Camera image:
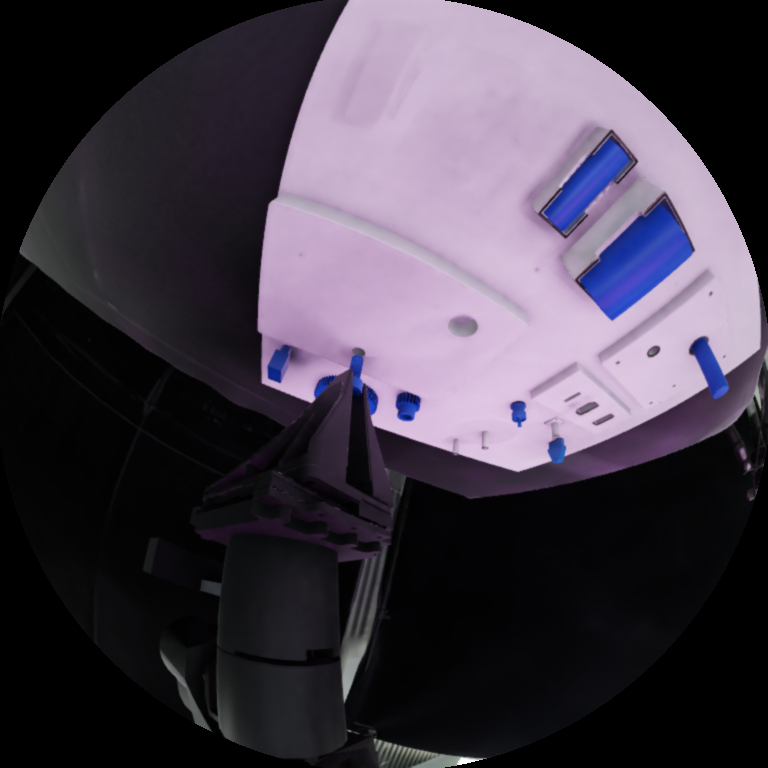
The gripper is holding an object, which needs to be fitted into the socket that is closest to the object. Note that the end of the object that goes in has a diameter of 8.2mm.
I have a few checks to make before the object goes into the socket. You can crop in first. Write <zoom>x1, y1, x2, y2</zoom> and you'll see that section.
<zoom>320, 330, 420, 430</zoom>
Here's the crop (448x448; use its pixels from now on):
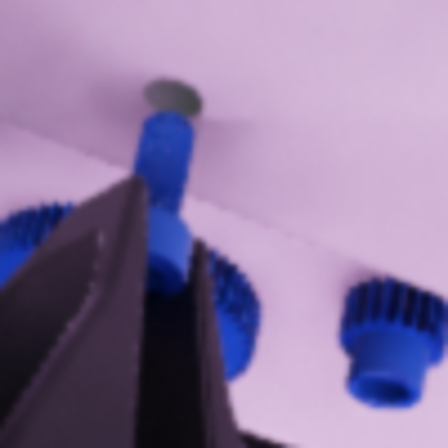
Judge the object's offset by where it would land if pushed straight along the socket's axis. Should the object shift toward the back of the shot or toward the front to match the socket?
Toward the front
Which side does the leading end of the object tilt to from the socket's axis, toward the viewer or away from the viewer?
Away
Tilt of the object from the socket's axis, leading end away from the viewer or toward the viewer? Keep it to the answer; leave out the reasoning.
Away
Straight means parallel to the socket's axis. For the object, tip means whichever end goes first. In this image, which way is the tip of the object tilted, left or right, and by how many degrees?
Left, 5 degrees
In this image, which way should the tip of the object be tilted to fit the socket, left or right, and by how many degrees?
Right, 5 degrees
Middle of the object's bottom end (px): [169, 129]
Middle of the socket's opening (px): [172, 99]
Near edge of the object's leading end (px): [174, 112]
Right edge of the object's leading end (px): [195, 136]
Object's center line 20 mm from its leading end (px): [149, 232]
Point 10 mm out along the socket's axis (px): [156, 150]
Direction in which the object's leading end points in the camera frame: [0.08, -0.79, 0.61]
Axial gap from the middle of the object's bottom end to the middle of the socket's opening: 3 mm
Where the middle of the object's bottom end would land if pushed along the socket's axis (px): [174, 112]
